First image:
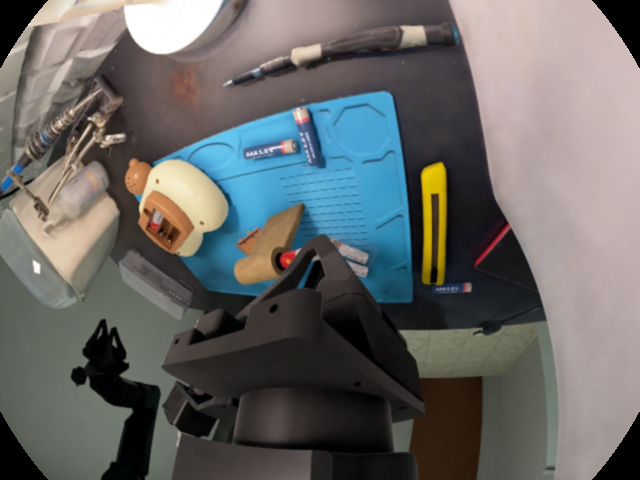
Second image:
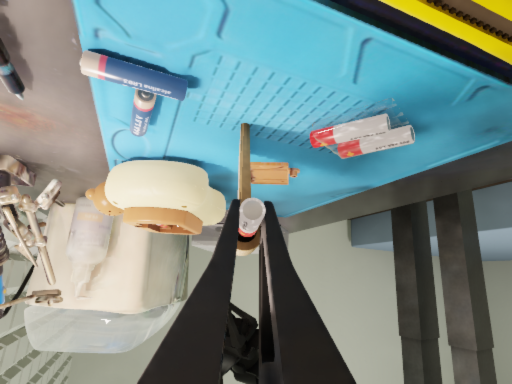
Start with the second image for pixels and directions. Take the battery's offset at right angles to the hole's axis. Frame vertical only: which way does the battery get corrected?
Toward the bottom

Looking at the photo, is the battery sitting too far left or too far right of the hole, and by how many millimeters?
Too far right, 1.2 mm

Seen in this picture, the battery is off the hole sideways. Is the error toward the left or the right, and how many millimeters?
Toward the right, 1.2 mm
